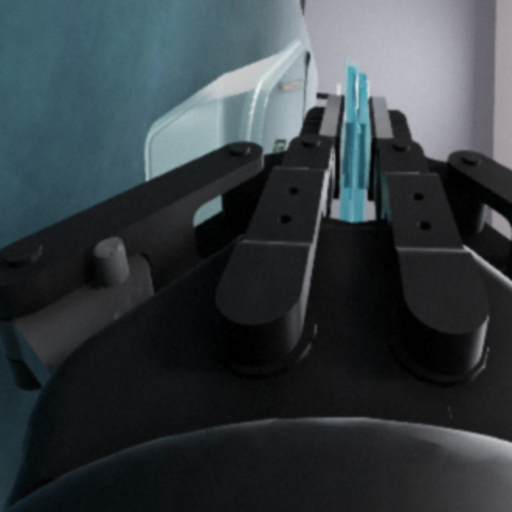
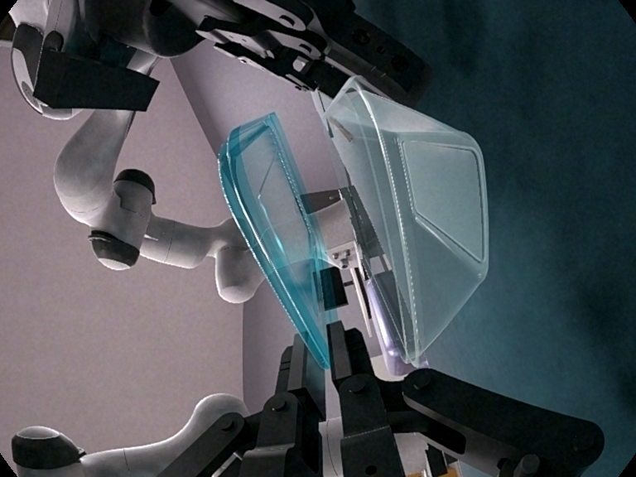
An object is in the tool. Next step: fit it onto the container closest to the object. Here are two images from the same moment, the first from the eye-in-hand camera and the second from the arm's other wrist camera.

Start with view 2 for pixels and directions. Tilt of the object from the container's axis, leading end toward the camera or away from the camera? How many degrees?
toward, 1.6°
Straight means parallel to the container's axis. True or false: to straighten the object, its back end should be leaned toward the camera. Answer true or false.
true
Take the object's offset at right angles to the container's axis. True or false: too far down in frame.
False
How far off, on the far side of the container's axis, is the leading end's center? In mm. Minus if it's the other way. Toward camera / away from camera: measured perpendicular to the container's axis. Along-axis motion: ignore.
4.2
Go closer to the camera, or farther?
Closer.
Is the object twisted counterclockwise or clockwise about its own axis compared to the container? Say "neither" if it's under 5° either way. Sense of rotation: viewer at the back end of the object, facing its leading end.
clockwise
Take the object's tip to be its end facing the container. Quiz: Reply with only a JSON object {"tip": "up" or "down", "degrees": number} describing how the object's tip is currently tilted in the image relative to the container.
{"tip": "up", "degrees": 1.8}
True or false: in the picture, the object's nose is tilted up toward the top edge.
True
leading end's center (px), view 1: [341, 168]
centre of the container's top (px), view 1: [286, 165]
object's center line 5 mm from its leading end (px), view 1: [350, 168]
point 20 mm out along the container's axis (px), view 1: [325, 168]
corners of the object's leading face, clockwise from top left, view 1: [345, 52], [346, 61], [333, 390], [339, 219]
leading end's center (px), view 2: [304, 219]
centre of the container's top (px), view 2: [355, 210]
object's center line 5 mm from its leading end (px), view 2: [296, 222]
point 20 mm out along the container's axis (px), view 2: [319, 220]
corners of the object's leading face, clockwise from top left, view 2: [221, 132], [276, 110], [325, 240], [352, 394]
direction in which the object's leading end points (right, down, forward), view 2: [0.95, -0.31, -0.10]
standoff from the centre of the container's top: 28.0 mm
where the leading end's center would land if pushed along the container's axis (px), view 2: [353, 205]
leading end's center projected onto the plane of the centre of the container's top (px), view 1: [288, 164]
